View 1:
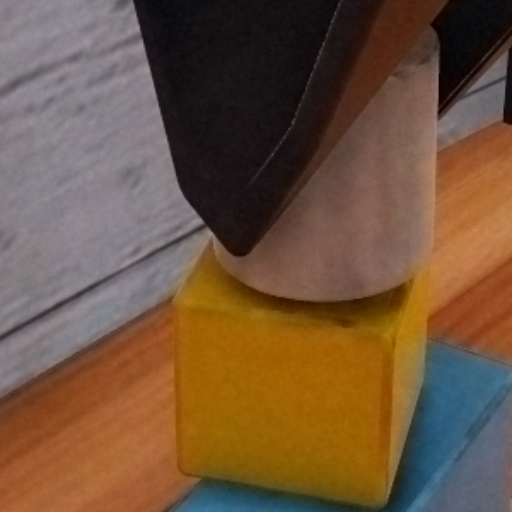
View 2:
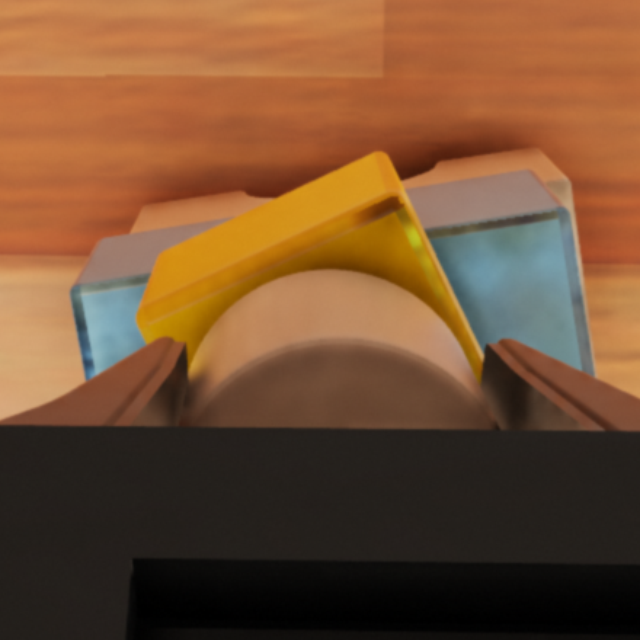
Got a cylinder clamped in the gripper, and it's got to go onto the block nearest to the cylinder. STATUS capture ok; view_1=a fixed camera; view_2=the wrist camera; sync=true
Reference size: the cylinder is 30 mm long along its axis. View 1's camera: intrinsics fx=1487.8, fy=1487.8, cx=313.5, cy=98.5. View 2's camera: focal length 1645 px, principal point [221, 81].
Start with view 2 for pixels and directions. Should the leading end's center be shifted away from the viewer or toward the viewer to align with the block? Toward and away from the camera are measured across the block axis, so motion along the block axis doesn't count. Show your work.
View 2: leading end at [329, 412], block at [327, 383]
View 1: leading end at [323, 245], block at [308, 253]
Let g be the gap along the axis, d the offset away from view 2's camera, and s the offset to the right in view 2
s ≈ 0.0 mm
In view 2 it looks 2.9 mm out along the axis: 0.29 g + 0.96 d = 2.9
In view 1 it looks 1.1 mm out along the axis: 0.85 g - 0.31 d + 0.44 s = 1.1
Solving: g = 2.2 mm, d = 2.4 mm
Answer: Toward

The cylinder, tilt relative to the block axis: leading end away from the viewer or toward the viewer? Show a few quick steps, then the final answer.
If it were straight, the cylinder would be seen about 18° from end-on
It's seen about 16° from end-on
Its back end leans 18 - 16 = 2° toward the viewer, so its leading end points away from the viewer
Answer: Away
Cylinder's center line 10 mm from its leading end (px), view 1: [322, 178]
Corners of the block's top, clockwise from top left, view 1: [235, 186], [434, 213], [394, 333], [168, 298]
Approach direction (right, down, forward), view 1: [-0.02, 0.90, 0.44]
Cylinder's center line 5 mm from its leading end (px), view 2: [330, 427]
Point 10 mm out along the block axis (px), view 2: [329, 414]
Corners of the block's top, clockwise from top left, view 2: [129, 316], [400, 190], [525, 450], [256, 571]
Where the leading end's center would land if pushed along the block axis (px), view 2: [329, 406]
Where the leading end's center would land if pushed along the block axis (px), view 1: [322, 259]

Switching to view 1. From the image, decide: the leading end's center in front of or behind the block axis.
In front

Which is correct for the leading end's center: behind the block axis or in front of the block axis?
In front
